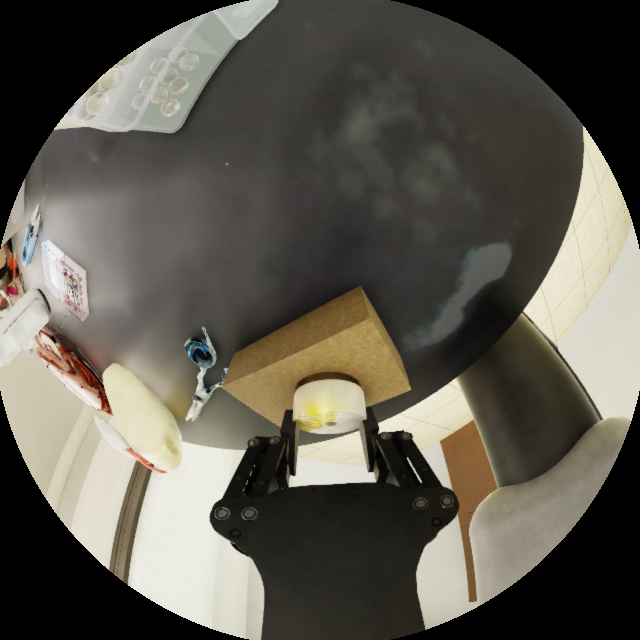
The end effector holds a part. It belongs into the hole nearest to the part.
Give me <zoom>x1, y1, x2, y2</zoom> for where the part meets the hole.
<zoom>270, 310, 410, 450</zoom>
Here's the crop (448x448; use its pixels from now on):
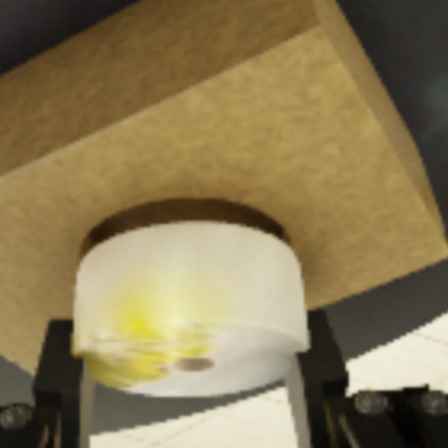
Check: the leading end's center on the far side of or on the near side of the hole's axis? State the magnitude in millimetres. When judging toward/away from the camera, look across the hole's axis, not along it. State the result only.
Near side, 3.3 mm
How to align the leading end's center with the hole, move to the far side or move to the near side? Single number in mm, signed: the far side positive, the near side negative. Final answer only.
3.3
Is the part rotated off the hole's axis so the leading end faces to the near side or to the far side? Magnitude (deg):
Near side, 8 deg
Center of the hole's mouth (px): [186, 265]
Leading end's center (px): [188, 274]
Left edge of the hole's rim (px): [78, 266]
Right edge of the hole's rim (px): [294, 260]
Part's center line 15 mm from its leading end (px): [190, 349]
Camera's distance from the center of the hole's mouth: 14.2 cm
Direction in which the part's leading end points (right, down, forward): [-0.01, -0.70, 0.71]
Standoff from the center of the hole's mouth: 4.5 mm
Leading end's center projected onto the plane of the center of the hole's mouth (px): [188, 255]
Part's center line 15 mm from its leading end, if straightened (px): [190, 344]
